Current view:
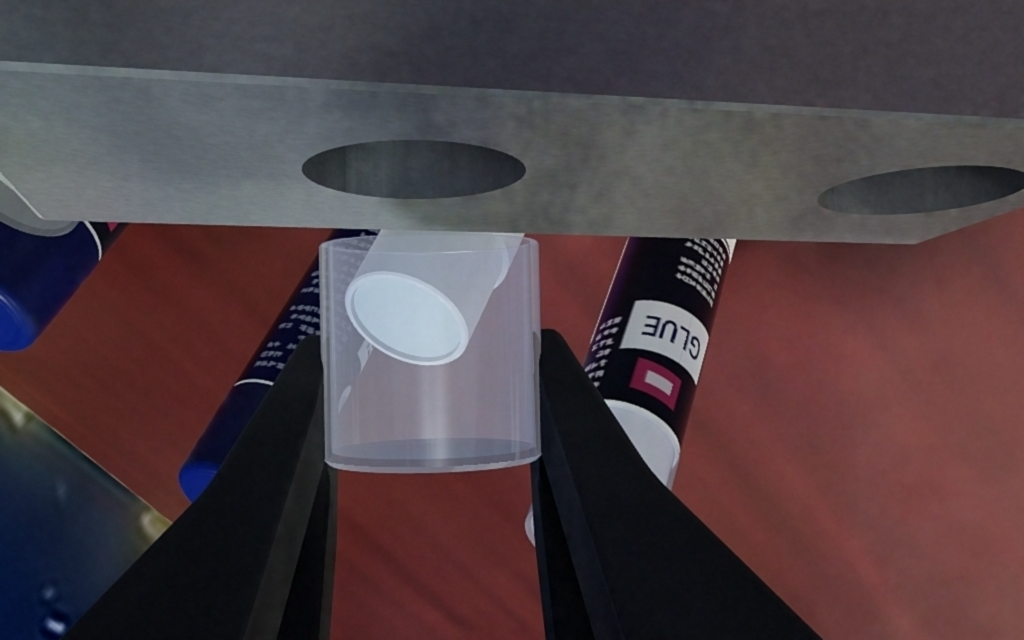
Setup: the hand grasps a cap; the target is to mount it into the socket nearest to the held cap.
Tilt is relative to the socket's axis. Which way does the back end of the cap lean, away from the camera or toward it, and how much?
Away from the camera, 6.5 degrees.
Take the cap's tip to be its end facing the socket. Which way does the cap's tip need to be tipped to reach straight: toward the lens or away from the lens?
Away from the lens, by 6.5°.
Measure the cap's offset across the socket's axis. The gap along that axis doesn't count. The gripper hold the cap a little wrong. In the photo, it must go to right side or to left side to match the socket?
Left side
